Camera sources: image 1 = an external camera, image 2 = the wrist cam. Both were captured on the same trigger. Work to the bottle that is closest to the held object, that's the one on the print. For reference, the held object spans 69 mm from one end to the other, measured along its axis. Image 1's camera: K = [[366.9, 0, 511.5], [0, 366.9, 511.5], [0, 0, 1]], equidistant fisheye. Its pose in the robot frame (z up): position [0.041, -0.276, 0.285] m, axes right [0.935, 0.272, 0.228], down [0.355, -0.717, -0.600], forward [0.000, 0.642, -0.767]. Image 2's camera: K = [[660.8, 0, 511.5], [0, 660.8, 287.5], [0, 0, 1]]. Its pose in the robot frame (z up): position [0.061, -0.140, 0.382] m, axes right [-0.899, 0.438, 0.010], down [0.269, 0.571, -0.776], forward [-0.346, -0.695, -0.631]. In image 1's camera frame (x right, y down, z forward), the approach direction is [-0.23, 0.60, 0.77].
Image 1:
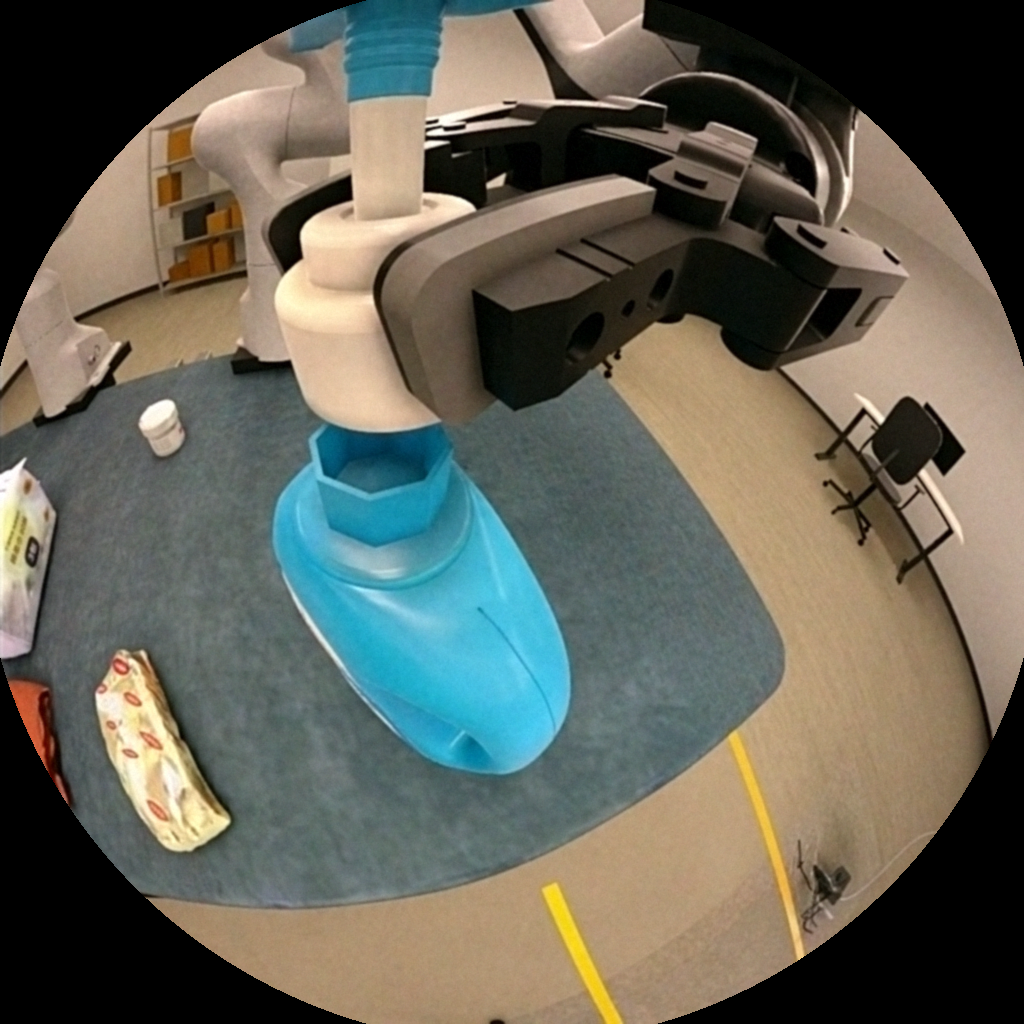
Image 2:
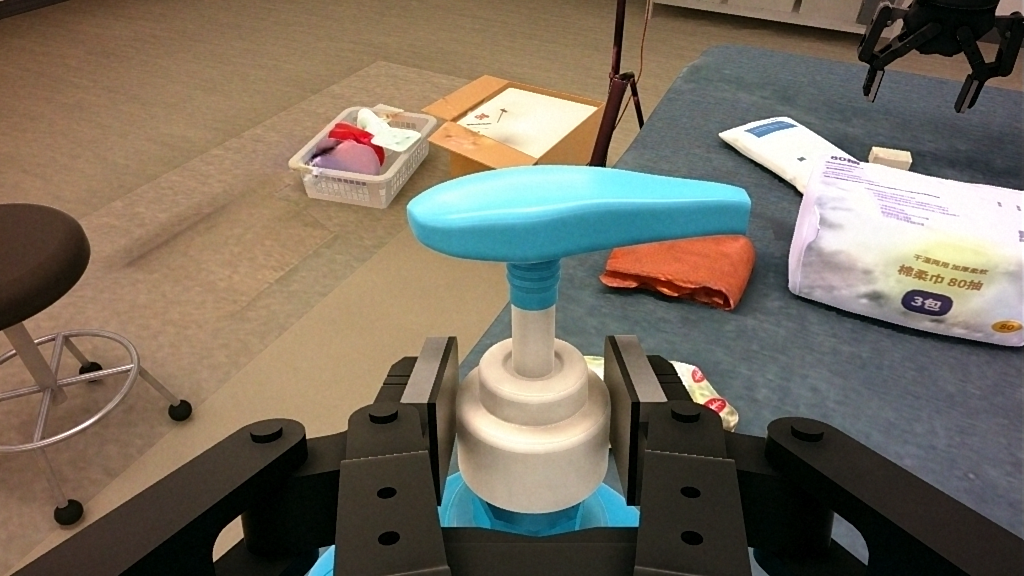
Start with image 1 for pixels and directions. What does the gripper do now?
Tilt the held object's top 8° right and 7° away from the camera, pivoting on its bottom. Move the held object 3.5 mm left and 2.5 mm towards the camera. Then slide it straight on.
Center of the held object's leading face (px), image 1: (399,357)
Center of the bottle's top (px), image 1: (379,442)
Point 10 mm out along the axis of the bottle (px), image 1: (378,401)
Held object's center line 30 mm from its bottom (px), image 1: (388,187)
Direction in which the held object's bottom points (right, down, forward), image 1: [-0.13, 0.49, 0.86]
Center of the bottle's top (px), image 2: (529,483)
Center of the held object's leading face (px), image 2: (532,455)
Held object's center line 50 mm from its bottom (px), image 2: (533,268)
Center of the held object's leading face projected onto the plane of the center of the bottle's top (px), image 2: (530,498)
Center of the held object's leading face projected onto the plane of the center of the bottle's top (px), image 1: (396,433)
